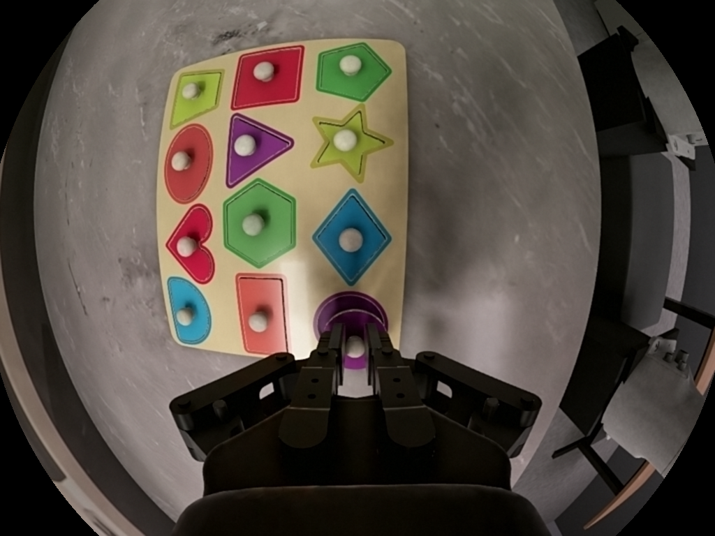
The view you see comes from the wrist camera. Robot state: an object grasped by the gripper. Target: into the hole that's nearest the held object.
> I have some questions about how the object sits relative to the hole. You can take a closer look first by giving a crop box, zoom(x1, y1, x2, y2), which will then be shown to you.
zoom(300, 280, 430, 410)
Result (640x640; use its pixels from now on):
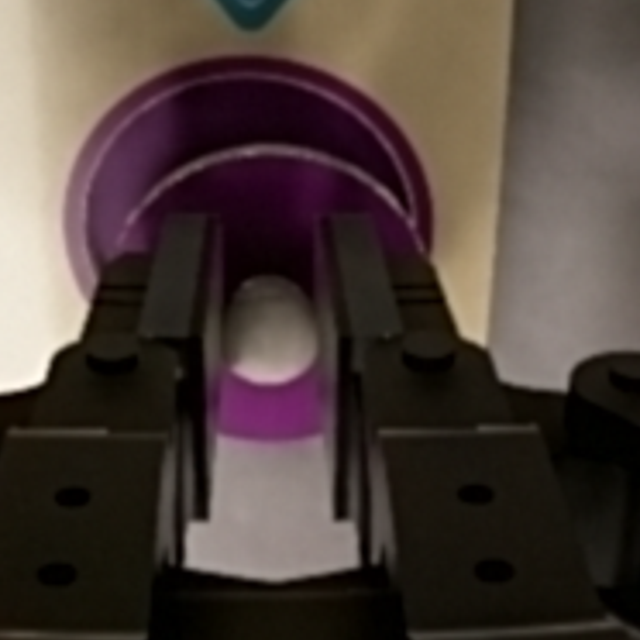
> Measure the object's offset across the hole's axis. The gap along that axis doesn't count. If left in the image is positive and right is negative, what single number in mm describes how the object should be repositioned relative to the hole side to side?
+3.2 mm
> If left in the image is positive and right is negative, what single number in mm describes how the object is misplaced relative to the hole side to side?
-3.2 mm
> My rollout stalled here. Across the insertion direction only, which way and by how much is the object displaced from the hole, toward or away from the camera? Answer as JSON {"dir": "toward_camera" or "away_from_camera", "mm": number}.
{"dir": "away_from_camera", "mm": 7.9}
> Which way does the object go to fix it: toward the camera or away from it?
Toward the camera, 7.9 mm.
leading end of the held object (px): (269, 295)
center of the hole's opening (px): (247, 233)
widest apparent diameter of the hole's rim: 325 px
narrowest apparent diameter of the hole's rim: 292 px
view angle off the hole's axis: 24.6°
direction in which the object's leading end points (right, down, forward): [0.00, -0.16, 0.99]
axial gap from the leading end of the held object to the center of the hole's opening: 2.2 mm
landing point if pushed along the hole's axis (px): (269, 287)
